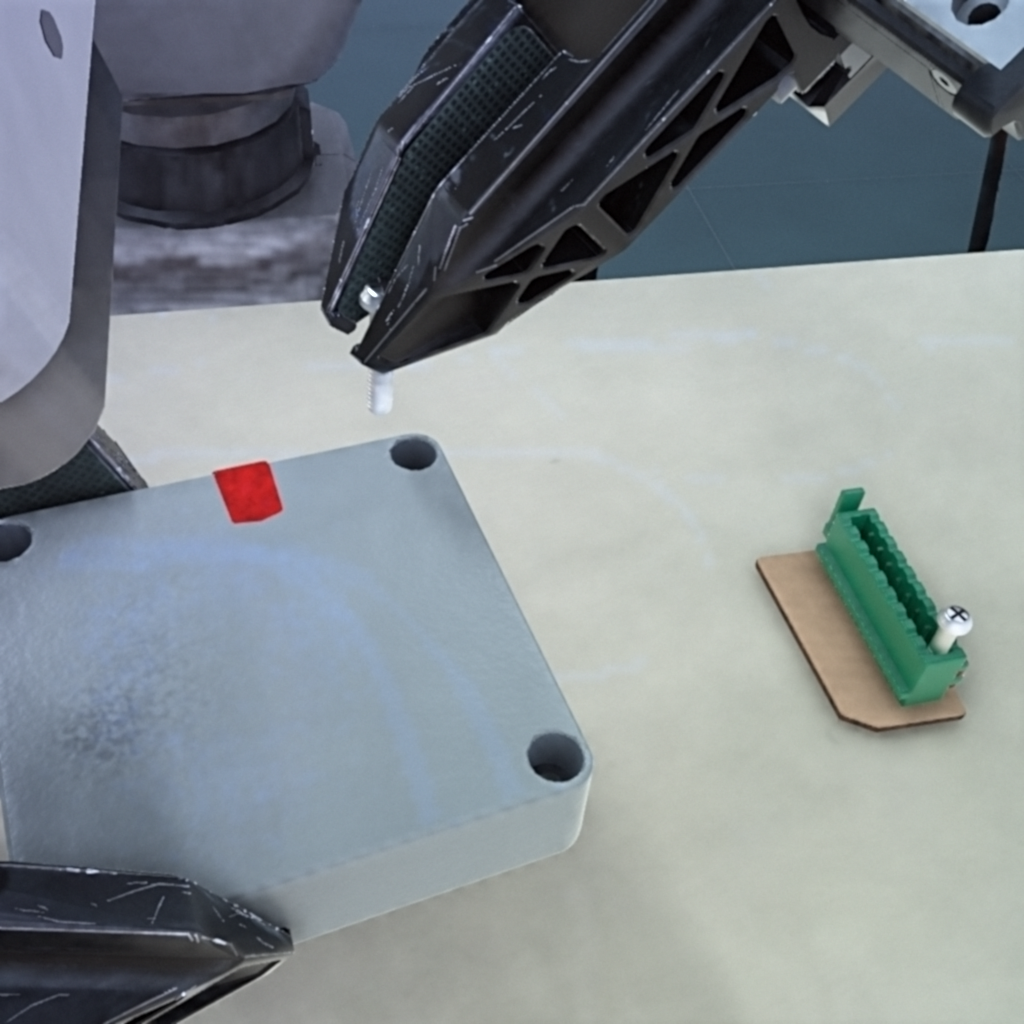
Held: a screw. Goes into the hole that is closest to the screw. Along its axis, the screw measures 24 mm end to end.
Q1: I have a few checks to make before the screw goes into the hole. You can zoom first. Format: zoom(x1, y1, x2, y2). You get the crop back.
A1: zoom(170, 280, 490, 600)
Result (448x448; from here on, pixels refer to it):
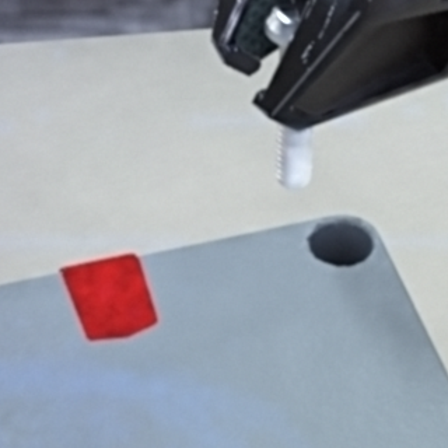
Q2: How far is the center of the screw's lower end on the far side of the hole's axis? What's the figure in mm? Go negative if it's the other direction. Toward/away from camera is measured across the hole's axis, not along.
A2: -1.9
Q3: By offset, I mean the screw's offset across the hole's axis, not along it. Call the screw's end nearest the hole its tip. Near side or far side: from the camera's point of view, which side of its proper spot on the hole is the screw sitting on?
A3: Near side
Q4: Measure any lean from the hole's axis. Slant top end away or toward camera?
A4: toward
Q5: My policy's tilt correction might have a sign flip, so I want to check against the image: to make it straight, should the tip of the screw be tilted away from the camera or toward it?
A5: The tip should be tilted away from the camera.
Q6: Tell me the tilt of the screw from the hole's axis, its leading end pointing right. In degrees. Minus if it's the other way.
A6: -2
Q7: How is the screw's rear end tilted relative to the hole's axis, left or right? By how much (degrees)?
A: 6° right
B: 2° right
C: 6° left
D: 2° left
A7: B
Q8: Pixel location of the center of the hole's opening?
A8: (341, 242)
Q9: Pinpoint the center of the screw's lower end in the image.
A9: (293, 181)
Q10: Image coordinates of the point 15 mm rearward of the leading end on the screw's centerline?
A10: (296, 75)
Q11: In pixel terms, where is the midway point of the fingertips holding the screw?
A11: (249, 90)
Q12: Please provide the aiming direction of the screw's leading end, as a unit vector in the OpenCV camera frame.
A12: [-0.10, 0.73, 0.68]
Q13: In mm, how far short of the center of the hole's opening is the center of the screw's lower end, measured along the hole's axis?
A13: 12.1 mm
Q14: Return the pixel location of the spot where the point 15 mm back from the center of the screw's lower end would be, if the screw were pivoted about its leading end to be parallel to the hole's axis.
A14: (291, 81)
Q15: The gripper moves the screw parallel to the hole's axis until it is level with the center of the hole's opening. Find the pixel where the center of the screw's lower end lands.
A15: (294, 253)
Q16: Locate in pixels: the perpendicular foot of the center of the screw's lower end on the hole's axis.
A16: (342, 170)
